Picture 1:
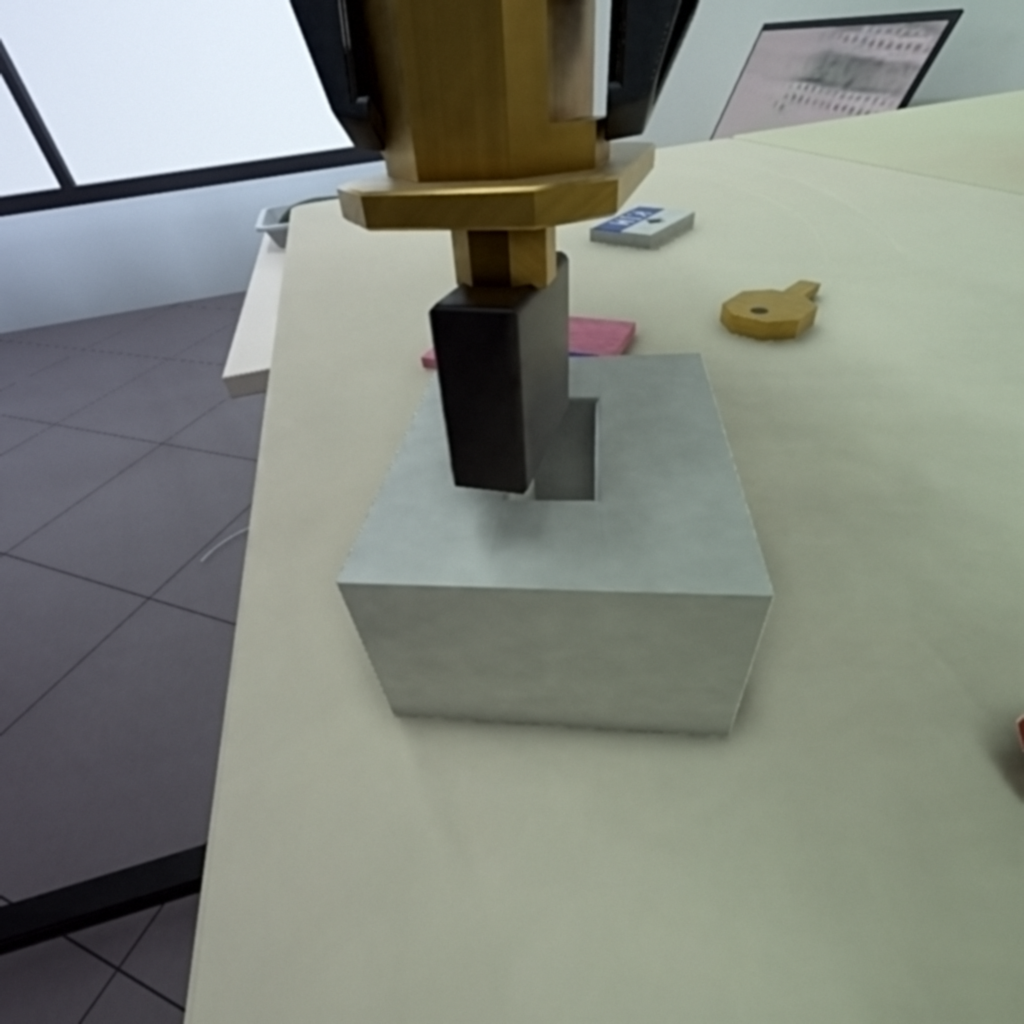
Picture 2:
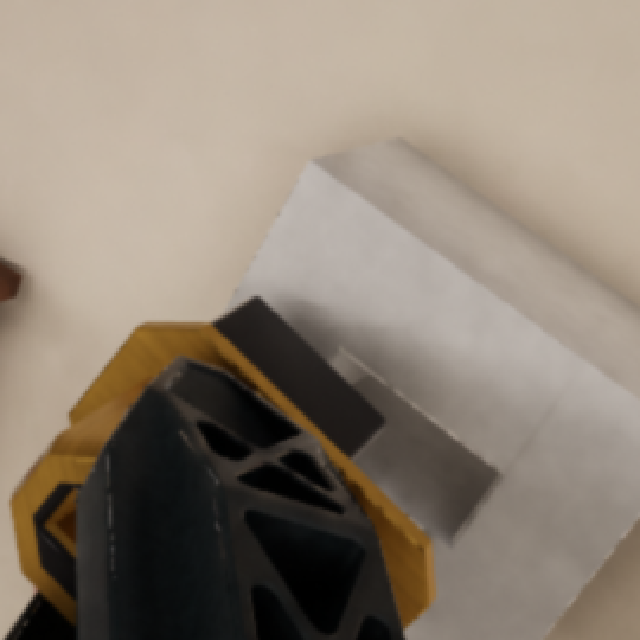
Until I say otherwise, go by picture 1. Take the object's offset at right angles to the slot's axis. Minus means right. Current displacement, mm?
6.3 mm

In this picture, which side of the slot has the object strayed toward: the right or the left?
It has strayed toward the left.

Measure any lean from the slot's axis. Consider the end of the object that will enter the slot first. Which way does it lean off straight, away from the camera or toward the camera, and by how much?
Toward the camera, 4°

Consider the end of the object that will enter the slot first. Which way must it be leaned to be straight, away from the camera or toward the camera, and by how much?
Away from the camera, 4°

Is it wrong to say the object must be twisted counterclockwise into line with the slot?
No

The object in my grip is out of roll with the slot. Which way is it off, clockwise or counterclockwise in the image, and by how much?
Clockwise, by 10°.

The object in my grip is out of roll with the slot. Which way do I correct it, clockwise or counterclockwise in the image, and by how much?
Counterclockwise, by 10°.

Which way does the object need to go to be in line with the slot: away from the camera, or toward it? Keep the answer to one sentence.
It needs to go away from the camera.

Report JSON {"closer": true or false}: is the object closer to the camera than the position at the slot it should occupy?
{"closer": true}

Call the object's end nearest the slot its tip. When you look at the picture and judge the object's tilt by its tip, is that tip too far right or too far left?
The tip is too far left.

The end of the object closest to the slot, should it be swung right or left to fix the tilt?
It should be swung right.

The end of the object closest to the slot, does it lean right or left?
It leans left.
